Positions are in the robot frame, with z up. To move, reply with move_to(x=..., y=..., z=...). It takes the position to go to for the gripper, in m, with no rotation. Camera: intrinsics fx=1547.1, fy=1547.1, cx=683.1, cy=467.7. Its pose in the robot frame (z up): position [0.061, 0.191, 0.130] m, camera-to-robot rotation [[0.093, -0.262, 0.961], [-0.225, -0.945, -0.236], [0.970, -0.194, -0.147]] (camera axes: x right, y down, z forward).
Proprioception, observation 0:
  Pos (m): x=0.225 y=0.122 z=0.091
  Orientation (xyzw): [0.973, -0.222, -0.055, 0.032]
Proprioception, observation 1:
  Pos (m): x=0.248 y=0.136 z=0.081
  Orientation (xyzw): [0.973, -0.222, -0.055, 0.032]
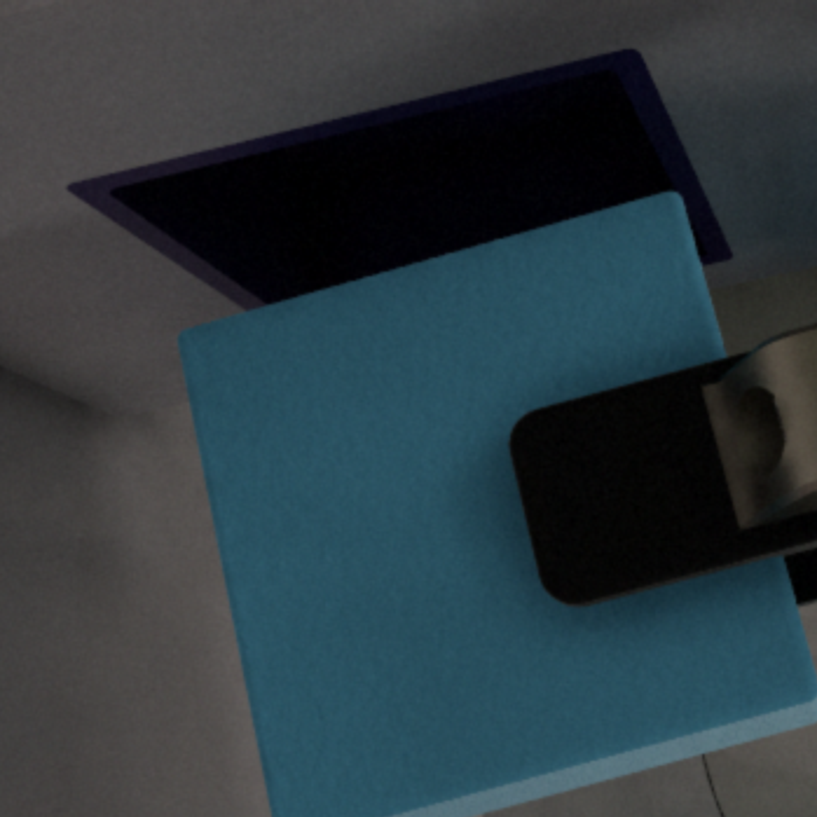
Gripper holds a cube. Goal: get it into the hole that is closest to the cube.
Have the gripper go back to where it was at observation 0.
move_to(x=0.225, y=0.122, z=0.091)
